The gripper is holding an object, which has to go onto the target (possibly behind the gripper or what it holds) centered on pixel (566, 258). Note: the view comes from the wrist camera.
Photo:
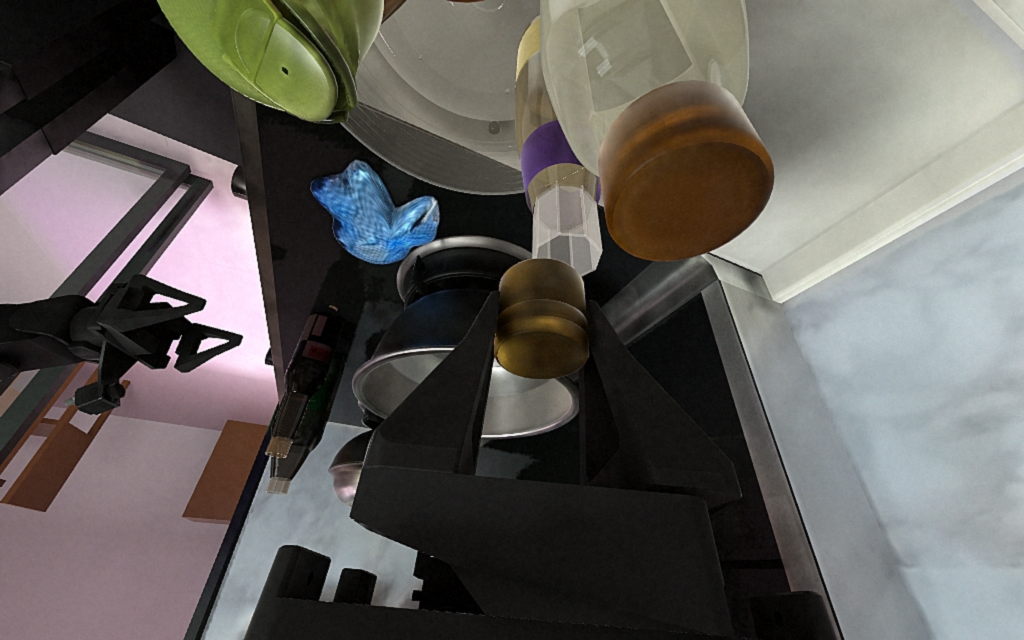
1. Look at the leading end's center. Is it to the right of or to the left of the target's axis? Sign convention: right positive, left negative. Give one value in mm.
-10.5
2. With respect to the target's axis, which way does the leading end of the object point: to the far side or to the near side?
Far side
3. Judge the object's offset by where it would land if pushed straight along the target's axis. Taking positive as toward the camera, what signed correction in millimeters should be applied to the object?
+5.8 mm
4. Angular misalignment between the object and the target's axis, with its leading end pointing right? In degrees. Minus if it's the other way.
0.2
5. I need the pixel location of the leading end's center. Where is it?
(541, 287)
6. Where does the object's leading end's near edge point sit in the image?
(539, 256)
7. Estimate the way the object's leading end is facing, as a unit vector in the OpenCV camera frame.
[0.05, -0.79, 0.61]
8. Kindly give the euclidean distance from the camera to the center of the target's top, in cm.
15.7 cm
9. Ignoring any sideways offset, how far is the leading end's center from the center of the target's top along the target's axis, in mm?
10.2 mm
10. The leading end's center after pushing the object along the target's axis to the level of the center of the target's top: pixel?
(541, 269)
